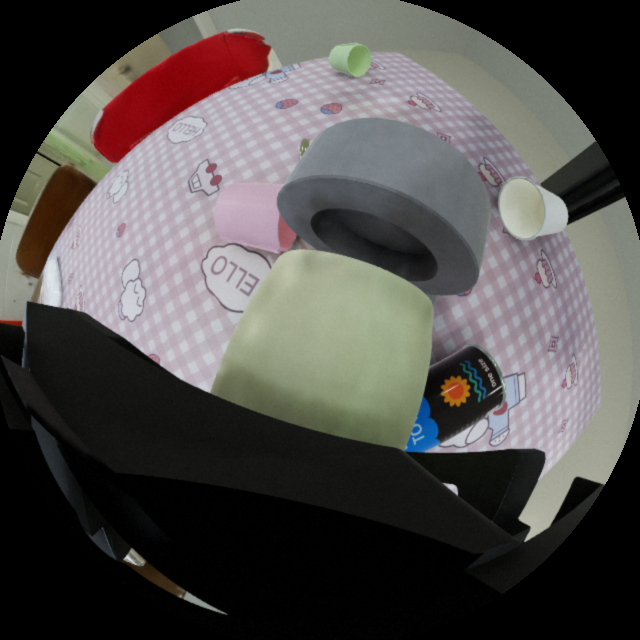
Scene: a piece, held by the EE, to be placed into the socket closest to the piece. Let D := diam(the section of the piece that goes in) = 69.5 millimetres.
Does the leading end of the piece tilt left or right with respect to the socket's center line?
left
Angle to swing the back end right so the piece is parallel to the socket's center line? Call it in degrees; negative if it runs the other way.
-5
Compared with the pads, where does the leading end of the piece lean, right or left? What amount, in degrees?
0°
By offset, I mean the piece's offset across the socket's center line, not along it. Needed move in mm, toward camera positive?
-29.6 mm
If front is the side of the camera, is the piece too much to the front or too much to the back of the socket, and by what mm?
Too much to the front, 29.6 mm.
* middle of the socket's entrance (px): (372, 250)
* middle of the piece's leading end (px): (356, 282)
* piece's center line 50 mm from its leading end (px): (313, 404)
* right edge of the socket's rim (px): (432, 278)
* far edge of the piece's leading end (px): (351, 294)
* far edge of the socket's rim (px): (364, 267)
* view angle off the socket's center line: 69°
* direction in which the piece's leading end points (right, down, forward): [0.33, -0.94, 0.01]
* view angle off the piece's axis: 78°
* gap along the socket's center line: 26.5 mm
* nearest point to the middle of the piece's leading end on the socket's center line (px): (353, 294)
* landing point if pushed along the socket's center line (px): (380, 225)
